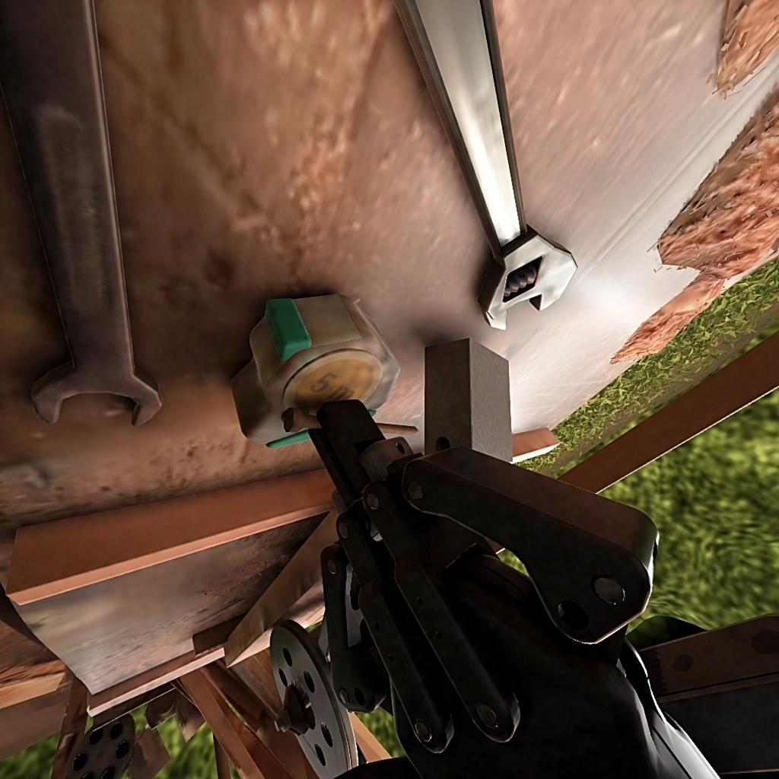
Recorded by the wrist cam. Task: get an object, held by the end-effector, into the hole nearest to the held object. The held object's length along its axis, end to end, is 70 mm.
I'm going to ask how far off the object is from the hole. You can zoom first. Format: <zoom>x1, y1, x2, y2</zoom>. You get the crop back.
<zoom>360, 390, 460, 490</zoom>
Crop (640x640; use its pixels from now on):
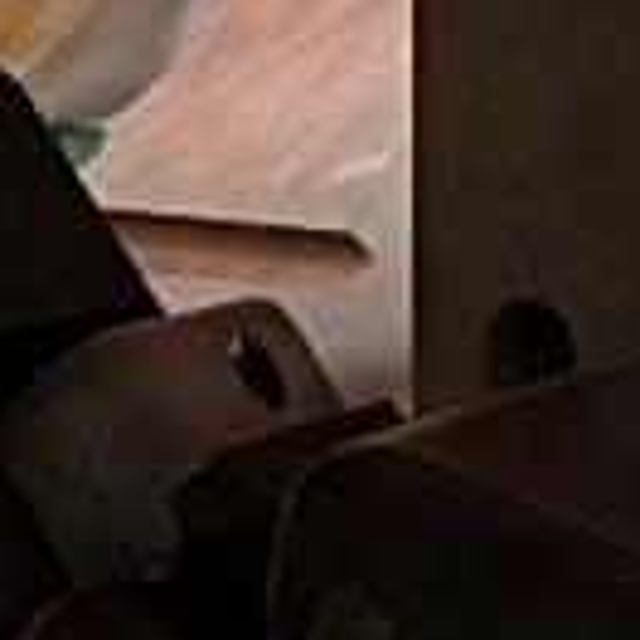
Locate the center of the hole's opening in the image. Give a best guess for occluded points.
x=527, y=353
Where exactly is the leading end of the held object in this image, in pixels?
x=383, y=263
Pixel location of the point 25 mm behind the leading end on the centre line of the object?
x=140, y=242
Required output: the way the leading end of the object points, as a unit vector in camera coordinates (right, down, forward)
[0.77, 0.14, 0.62]
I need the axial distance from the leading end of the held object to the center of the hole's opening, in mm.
19.1 mm
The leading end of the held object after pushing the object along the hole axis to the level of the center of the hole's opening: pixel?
x=506, y=275
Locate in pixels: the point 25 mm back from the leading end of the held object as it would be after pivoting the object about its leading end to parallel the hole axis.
x=185, y=243
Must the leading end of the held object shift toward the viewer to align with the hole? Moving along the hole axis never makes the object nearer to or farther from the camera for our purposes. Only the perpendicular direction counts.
Yes
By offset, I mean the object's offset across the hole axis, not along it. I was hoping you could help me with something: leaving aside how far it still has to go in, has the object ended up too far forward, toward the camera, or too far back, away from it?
back
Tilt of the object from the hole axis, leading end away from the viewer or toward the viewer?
Toward
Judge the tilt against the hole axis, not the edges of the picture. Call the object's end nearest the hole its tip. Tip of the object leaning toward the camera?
Yes
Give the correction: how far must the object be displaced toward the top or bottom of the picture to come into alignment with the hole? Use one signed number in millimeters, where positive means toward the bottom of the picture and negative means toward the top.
+6.6 mm
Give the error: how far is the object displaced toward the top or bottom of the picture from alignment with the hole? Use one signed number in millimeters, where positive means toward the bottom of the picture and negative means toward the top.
-6.6 mm
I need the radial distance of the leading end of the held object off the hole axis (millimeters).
7.1 mm
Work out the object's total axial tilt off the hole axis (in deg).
11 degrees
